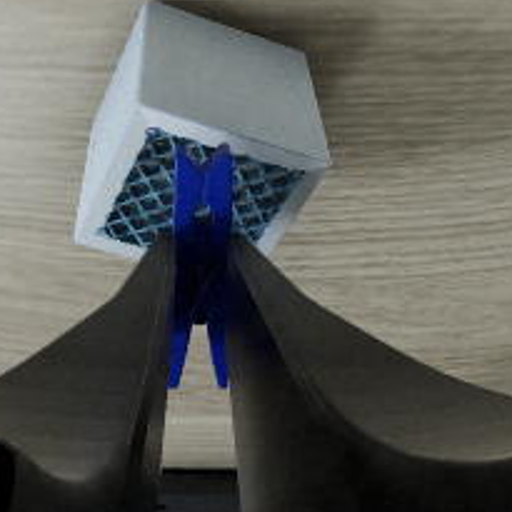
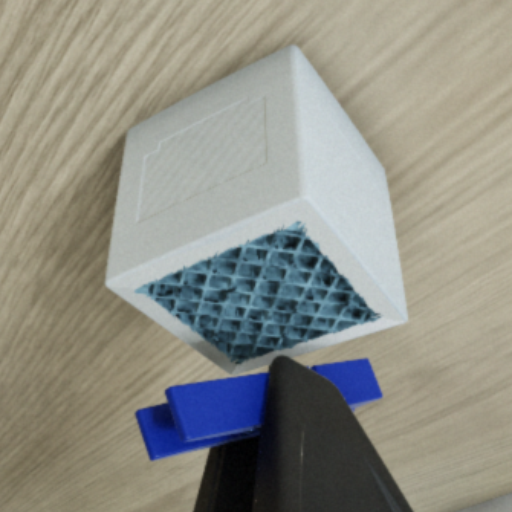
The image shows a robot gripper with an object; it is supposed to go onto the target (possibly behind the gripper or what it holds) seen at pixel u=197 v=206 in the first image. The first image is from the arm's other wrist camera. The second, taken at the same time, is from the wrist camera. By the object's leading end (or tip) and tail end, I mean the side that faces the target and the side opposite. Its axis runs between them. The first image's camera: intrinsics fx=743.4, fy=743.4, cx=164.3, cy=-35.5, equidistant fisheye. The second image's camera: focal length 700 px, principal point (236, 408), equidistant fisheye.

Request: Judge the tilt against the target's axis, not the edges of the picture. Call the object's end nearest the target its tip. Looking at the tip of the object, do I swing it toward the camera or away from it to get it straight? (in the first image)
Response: Toward

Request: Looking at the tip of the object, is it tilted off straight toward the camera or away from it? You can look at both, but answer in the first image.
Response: Away
